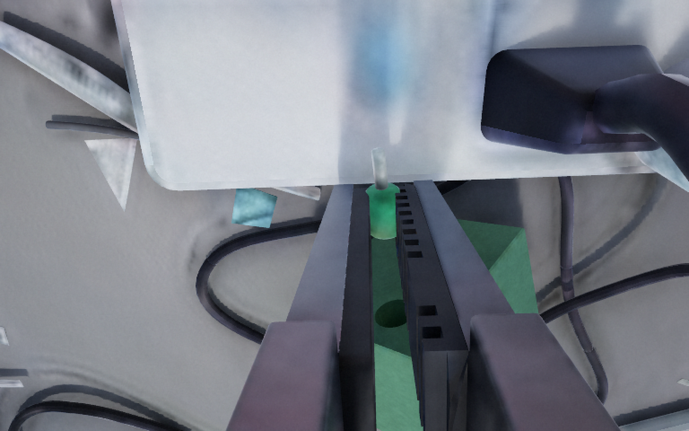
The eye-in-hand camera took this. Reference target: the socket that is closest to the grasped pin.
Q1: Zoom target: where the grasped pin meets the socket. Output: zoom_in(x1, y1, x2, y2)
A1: zoom_in(300, 90, 600, 390)
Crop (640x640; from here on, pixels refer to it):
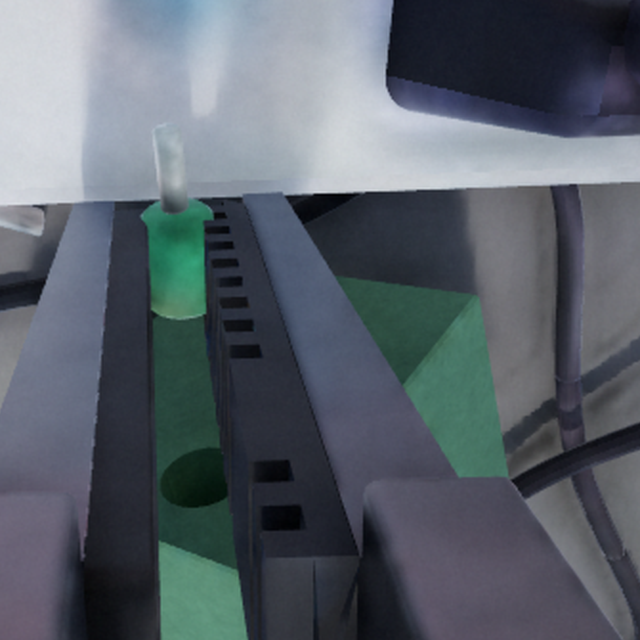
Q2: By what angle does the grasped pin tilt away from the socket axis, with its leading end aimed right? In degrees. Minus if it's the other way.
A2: -10
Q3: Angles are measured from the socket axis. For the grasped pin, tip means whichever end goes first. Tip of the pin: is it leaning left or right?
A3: Left.
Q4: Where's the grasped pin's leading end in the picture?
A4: [184, 302]
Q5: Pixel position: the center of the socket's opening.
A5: [202, 476]
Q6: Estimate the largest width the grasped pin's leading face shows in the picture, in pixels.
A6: 78 px
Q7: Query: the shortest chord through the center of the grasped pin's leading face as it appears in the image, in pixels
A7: 38 px
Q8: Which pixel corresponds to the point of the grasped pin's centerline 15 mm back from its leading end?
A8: [168, 145]
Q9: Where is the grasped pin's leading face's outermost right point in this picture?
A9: [223, 296]
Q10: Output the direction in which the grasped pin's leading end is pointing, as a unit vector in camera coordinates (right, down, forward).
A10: [0.13, 0.88, 0.45]
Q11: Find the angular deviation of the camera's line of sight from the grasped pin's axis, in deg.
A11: 61°
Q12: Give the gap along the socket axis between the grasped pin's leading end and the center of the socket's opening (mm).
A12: 19 mm
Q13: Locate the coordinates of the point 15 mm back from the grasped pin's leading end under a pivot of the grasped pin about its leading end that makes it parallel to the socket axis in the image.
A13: [137, 152]
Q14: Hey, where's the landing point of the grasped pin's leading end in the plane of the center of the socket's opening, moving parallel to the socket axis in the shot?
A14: [236, 468]
